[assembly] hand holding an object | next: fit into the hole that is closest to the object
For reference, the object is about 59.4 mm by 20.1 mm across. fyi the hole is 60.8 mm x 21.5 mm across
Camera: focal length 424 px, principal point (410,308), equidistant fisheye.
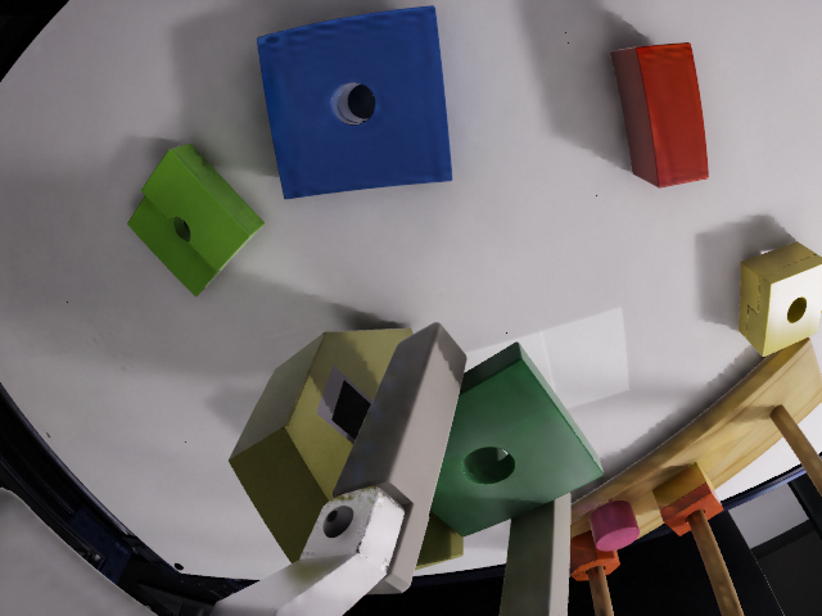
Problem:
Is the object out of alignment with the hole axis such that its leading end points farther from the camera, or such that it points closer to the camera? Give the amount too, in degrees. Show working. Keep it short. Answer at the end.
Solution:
If it were straight, the object would be seen about 59° from end-on
It's seen about 60° from end-on
Its rear end leans 60 - 59 = 1° farther from the camera, so its leading end points closer to the camera
Final answer: 1° closer

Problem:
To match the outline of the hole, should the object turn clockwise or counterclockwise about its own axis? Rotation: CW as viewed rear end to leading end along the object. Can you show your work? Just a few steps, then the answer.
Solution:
Across its leading end, its midline runs from (365,428) to (463,518)
Matched to the hole, that would run from (364,433) to (463,513)
So it's rolled about 5° clockwise
Final answer: counterclockwise

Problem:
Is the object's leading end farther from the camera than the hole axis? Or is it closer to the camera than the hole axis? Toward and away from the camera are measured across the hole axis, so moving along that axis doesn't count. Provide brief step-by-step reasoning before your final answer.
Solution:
Leading end at (418,478), hole at (395,448)
Gap along the axis ≈ 1.9 mm
Pushed straight in, it lands at (414,480)
Its miss has a component of 3.0 px farther from the camera
Scale that way ≈ 1.42 px/mm
Offset = 3.0 / 1.42 = 2.1 mm
Final answer: farther

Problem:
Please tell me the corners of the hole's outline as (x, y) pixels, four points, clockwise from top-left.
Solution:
(344,379), (444,468), (443,509), (331,420)

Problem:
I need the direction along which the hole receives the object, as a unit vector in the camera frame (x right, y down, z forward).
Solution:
[-0.77, 0.53, 0.35]

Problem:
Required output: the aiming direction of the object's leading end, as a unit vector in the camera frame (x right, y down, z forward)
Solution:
[-0.78, 0.53, 0.33]

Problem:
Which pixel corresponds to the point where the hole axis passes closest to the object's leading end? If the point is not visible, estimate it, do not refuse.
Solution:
(399,446)

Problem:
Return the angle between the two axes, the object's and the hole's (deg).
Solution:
1
